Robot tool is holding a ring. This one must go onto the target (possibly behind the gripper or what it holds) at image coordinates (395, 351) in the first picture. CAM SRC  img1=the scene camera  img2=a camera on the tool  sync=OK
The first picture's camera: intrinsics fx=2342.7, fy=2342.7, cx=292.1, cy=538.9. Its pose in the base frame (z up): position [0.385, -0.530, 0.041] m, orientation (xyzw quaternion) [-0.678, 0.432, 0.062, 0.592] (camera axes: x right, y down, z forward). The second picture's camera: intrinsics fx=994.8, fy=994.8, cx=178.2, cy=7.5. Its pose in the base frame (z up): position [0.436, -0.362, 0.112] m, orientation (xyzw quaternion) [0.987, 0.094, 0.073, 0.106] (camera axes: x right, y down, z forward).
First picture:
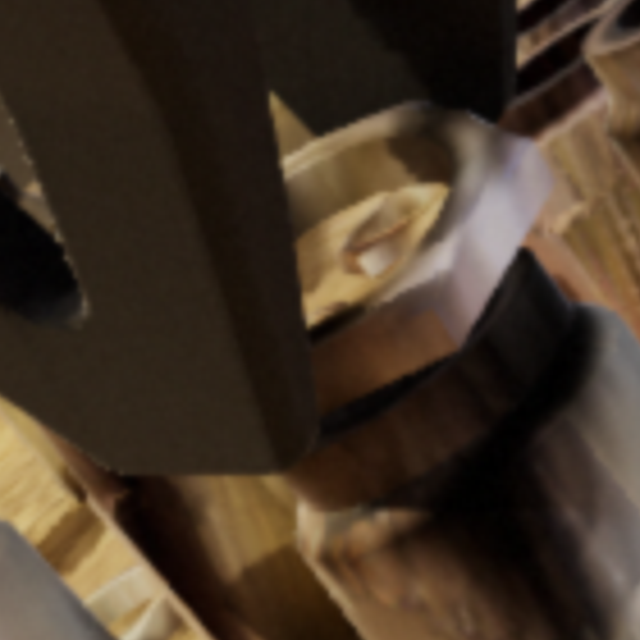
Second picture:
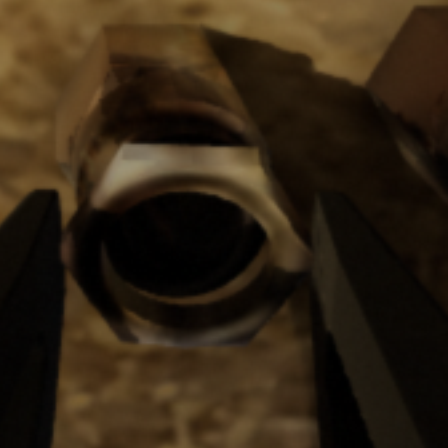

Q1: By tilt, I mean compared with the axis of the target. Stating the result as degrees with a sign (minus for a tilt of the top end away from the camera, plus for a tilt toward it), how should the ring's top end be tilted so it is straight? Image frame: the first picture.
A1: -14°

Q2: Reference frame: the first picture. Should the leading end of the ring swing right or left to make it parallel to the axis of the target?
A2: right

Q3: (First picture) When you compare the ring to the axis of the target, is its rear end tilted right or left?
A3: right

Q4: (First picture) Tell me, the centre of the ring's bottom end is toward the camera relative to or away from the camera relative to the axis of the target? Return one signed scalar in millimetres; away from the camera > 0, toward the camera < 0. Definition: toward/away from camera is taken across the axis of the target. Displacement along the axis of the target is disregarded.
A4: -0.4

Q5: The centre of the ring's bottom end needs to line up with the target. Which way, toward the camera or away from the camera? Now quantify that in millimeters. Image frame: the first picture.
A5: away, 0.4 mm
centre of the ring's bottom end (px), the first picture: [346, 287]
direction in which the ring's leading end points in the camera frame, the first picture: [0.51, 0.68, 0.52]
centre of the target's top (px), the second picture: [183, 217]
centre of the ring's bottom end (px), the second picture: [187, 239]
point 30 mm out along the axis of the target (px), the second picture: [226, 360]
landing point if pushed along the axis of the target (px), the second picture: [181, 219]
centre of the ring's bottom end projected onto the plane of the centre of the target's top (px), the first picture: [395, 353]
